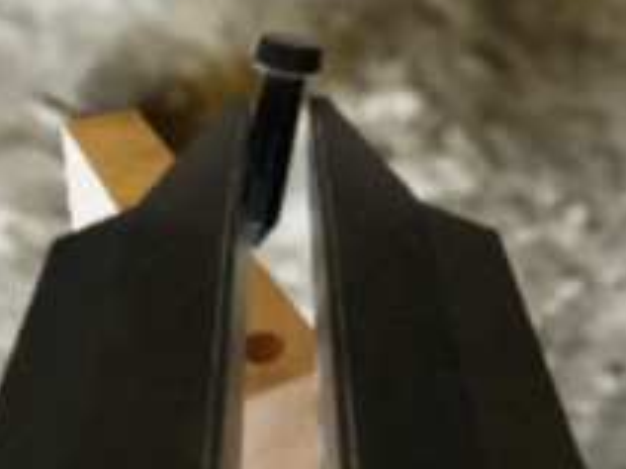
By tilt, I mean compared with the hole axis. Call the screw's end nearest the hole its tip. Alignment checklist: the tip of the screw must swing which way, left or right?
right
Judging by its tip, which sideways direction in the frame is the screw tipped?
Left
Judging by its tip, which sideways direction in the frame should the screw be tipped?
Right
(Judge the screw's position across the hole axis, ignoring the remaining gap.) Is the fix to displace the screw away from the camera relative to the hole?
Yes
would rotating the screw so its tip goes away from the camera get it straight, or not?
yes
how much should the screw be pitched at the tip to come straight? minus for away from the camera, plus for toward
-12°
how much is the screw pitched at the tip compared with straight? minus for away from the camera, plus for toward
+12°
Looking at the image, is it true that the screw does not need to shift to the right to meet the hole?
No
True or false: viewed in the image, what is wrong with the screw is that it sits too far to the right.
False
